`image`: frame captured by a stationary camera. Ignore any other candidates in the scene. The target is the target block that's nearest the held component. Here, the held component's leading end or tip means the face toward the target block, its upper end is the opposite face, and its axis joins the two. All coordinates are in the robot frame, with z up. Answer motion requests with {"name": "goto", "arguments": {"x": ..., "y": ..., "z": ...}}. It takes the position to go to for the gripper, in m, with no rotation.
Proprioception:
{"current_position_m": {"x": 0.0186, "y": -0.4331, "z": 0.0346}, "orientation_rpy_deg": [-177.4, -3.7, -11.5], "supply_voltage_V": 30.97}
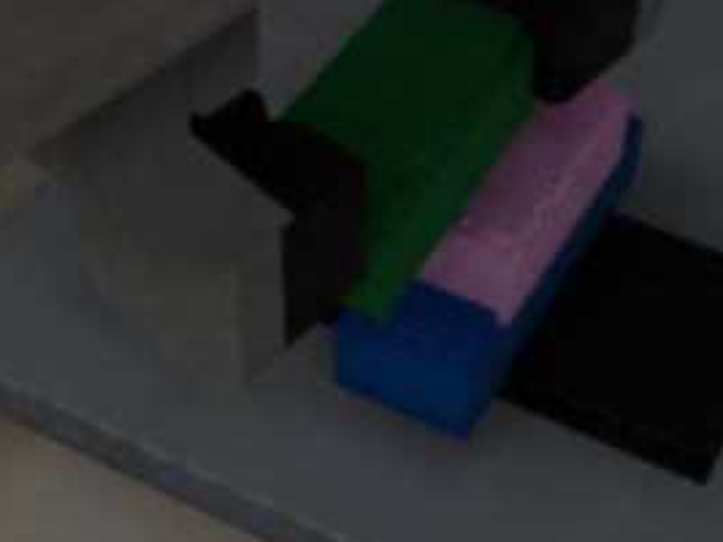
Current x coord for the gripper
0.0186
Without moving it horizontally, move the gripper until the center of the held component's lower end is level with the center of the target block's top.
{"name": "goto", "arguments": {"x": 0.0186, "y": -0.4331, "z": 0.0280}}
